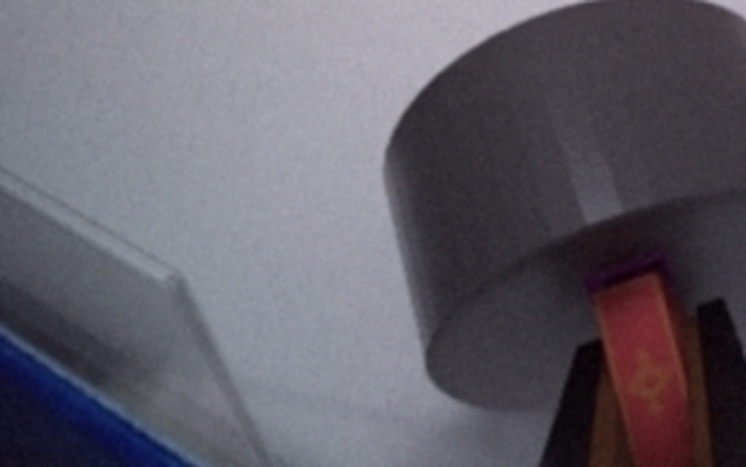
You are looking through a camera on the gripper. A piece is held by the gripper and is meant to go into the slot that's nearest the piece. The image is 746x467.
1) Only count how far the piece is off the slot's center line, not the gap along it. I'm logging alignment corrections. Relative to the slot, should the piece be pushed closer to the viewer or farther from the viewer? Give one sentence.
It should be pushed farther from the viewer.

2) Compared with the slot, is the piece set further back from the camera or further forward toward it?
Further forward

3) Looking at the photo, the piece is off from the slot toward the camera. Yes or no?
Yes

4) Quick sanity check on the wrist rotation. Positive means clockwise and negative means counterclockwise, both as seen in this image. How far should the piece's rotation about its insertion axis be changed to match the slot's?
8°

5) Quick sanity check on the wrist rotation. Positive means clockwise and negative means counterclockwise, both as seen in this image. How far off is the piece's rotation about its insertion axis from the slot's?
-8°

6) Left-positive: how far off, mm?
-2 mm

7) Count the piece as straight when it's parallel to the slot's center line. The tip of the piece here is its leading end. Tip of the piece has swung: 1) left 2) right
2

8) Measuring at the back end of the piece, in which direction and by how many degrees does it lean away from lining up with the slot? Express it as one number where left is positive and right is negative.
+4°
